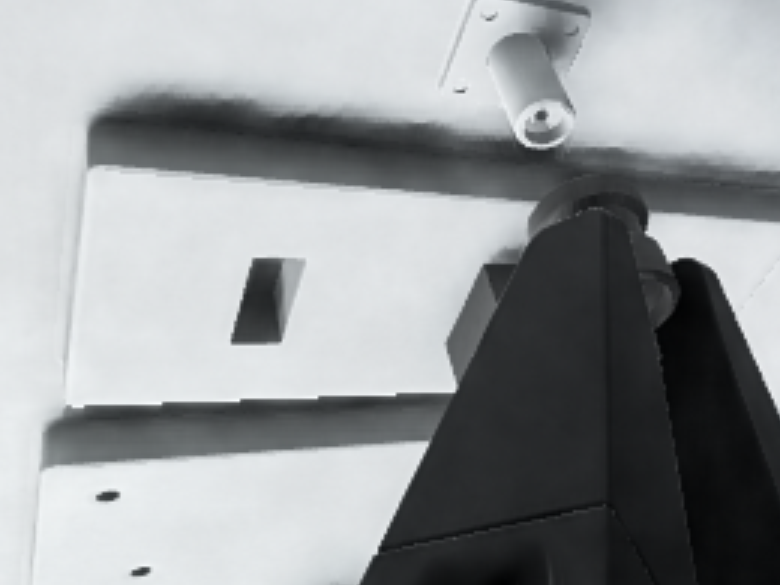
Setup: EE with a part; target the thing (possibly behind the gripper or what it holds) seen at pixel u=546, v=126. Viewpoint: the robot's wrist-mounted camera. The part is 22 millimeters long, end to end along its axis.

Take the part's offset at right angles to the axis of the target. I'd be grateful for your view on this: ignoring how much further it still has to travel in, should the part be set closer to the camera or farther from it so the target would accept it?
closer
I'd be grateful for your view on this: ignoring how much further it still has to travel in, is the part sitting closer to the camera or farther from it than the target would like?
farther
